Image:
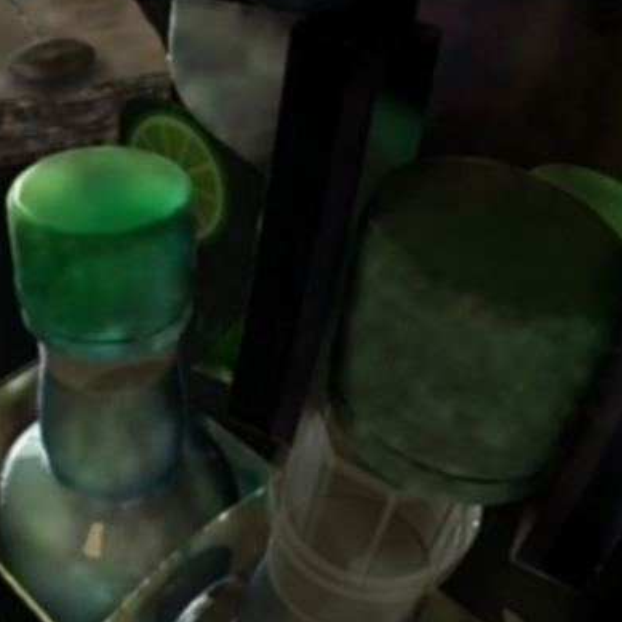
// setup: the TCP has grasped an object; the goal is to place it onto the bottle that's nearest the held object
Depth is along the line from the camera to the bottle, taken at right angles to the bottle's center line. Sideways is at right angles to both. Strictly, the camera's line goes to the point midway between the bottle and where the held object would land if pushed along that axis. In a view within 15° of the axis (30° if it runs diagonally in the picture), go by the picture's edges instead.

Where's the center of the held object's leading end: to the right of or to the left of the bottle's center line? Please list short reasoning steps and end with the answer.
Lower end at [449, 402], bottle at [402, 419]
Gap along the axis ≈ 3.0 mm
Pushed straight on, it lands at [441, 423]
Its miss has a component of 38.8 px to the right
Scale that way ≈ 9.85 px/mm
Offset = 38.8 / 9.85 = 3.9 mm
=> right
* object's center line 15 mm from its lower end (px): [493, 277]
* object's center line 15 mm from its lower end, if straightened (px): [493, 276]
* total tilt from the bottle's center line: 0 deg
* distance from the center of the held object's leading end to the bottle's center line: 4.2 mm
